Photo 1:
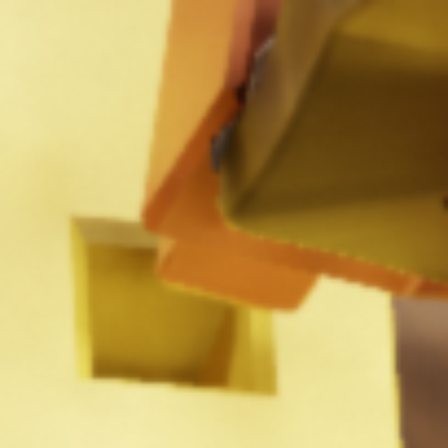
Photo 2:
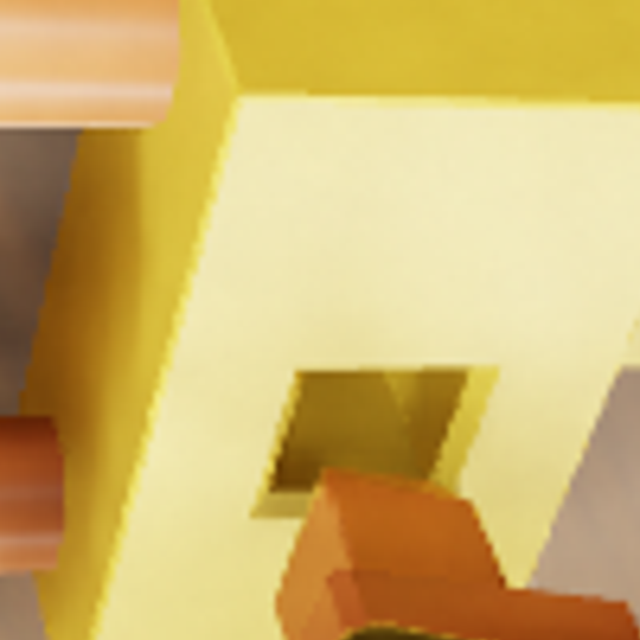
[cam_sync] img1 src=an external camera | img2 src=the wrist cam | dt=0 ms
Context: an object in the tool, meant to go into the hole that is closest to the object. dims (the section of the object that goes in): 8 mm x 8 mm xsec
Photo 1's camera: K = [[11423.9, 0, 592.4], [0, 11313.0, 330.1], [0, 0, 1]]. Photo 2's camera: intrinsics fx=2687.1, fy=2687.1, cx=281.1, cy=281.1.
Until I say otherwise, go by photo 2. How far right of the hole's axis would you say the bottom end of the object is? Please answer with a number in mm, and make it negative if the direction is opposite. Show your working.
Leading end at (359,516), hole at (373,443)
Gap along the axis ≈ 4.1 mm
Pushed straight in, it lands at (338,455)
Its miss has a component of 37.2 px left
Scale that way ≈ 19.99 px/mm
Offset = 37.2 / 19.99 = 1.9 mm
=> -1.9
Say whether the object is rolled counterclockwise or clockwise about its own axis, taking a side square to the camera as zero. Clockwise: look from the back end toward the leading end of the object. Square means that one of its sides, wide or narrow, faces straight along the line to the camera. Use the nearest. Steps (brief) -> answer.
Across its leading end, its midline runs from (295,508) to (422,524)
Square to the camera, that would run from (294,540) to (424,492)
So it's rolled about 35° clockwise
=> clockwise
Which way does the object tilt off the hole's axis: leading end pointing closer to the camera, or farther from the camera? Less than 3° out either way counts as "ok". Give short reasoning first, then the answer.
If it were straight, the object would be seen about 51° from end-on
It's seen about 42° from end-on
Its back end leans 51 - 42 = 9° closer to the camera, so its leading end points farther from the camera
=> farther
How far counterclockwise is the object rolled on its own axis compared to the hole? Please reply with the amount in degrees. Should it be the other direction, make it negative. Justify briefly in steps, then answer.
Across its leading end, its midline runs from (295,508) to (422,524)
Matched to the hole, that would run from (292,515) to (424,517)
So it's rolled about 8° clockwise
=> -8
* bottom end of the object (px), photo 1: (221,254)
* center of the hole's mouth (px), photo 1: (173,306)
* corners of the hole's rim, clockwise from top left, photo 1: (80,224), (257,240), (266,388), (87,373)
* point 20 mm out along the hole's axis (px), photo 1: (256,90)
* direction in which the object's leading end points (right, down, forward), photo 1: [-0.31, 0.43, 0.85]
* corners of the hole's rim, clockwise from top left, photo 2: (304,376), (488,374), (438,506), (261,511)
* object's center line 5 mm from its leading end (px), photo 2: (383,582)
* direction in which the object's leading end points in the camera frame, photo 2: [-0.21, -0.56, 0.80]
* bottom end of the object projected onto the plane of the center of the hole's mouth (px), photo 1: (204,297)
